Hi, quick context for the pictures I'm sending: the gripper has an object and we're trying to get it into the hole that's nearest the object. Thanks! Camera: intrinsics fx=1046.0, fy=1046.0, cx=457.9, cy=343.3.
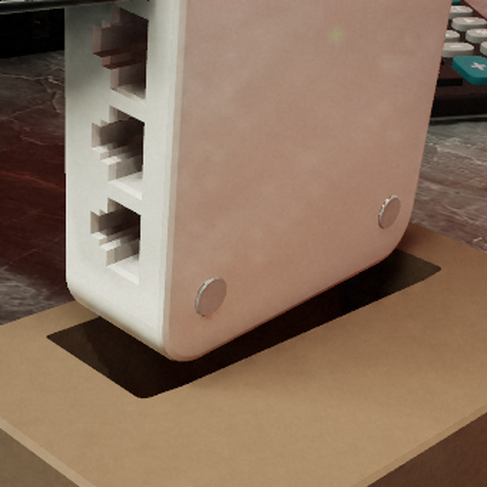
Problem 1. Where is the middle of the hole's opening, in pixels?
[265, 300]
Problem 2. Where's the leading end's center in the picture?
[254, 282]
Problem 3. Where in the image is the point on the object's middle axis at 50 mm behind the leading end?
[282, 17]
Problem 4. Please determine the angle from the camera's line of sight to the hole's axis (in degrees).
63 degrees
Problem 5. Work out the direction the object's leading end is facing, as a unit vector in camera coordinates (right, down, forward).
[-0.19, 0.83, 0.53]
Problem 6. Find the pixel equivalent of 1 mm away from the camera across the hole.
2.4
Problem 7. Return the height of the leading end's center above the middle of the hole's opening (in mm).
2.6 mm
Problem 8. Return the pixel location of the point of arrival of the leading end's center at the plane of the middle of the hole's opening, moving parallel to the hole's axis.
[254, 295]
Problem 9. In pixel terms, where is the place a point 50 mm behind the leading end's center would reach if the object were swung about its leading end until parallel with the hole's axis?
[256, 9]
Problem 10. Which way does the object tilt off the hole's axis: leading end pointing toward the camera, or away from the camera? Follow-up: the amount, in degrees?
away, 4 degrees
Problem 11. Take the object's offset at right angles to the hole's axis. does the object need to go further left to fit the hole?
no
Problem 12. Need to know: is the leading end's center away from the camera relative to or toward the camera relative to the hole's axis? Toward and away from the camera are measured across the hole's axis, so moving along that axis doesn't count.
away
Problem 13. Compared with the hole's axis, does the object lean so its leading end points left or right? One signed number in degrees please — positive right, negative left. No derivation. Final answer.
-5
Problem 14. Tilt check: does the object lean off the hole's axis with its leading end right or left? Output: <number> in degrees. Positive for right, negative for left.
-5
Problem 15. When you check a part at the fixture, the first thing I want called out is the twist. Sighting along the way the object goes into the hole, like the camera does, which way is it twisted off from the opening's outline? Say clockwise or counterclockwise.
counterclockwise
